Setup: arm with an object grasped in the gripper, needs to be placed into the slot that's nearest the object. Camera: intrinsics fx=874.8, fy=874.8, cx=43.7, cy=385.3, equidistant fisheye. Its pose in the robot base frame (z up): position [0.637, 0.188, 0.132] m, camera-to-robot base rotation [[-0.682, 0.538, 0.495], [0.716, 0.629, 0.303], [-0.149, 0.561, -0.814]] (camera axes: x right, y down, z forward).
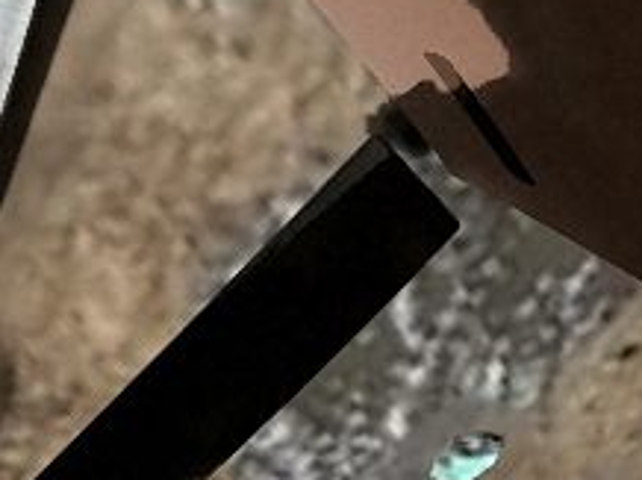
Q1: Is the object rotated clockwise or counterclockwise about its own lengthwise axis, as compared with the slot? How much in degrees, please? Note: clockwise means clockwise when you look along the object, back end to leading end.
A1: 13° counterclockwise
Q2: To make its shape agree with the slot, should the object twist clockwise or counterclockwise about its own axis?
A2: clockwise
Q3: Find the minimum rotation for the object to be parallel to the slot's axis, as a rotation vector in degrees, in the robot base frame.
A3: [1, 2, -3]
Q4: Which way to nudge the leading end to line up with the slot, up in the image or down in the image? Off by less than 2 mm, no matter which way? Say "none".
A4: none
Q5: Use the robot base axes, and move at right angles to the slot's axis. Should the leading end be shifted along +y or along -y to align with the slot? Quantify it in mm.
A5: 0 mm
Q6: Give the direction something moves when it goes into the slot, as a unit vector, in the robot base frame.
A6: [-0.98, 0.00, -0.22]
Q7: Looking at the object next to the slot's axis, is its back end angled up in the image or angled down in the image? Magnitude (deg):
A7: 3° down
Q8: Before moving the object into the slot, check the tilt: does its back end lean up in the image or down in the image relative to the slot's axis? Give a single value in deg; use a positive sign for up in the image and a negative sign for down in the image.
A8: -3
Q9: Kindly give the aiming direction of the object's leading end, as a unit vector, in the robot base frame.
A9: [-0.97, -0.05, -0.25]
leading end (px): x=419, y=178
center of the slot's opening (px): x=481, y=119
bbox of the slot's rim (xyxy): [419, 50, 539, 189]
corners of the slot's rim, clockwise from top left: x=419, y=50, x=445, y=55, x=539, y=189, x=510, y=175
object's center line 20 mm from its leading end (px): x=254, y=347
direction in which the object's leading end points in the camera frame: [0.66, -0.69, -0.29]
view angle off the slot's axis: 75°
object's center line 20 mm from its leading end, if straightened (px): x=244, y=337
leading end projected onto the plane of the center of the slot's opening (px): x=482, y=120
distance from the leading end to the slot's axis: 0 mm
